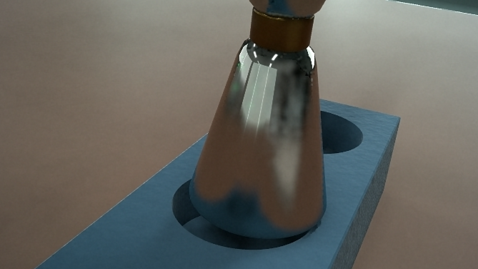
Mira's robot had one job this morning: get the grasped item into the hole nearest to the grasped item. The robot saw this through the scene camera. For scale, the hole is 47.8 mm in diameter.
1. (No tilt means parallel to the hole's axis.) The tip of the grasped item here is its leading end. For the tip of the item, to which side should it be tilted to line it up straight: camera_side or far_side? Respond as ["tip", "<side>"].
["tip", "camera_side"]
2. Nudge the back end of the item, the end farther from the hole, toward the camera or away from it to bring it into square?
Away from it
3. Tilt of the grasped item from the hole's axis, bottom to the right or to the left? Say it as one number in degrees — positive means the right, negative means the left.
-1
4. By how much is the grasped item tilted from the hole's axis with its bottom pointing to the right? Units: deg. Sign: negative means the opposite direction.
-1
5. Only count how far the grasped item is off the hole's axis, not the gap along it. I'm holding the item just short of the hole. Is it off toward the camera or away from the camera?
It's off away from the camera.
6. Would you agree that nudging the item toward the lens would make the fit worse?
No
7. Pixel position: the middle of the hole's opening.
[244, 204]
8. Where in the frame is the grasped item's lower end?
[258, 193]
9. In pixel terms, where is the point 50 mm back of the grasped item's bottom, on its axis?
[278, 50]
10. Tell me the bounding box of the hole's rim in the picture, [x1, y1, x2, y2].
[171, 169, 316, 249]
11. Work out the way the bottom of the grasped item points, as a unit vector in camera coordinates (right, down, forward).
[-0.11, 0.85, 0.51]
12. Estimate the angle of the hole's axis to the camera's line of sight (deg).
57 deg
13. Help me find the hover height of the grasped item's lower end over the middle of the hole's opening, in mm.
3.6 mm
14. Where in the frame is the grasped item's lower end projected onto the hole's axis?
[245, 195]
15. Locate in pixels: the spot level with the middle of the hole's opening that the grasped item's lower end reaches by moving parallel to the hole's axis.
[257, 202]
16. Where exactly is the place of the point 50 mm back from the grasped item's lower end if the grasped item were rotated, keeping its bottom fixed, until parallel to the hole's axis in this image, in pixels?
[274, 46]
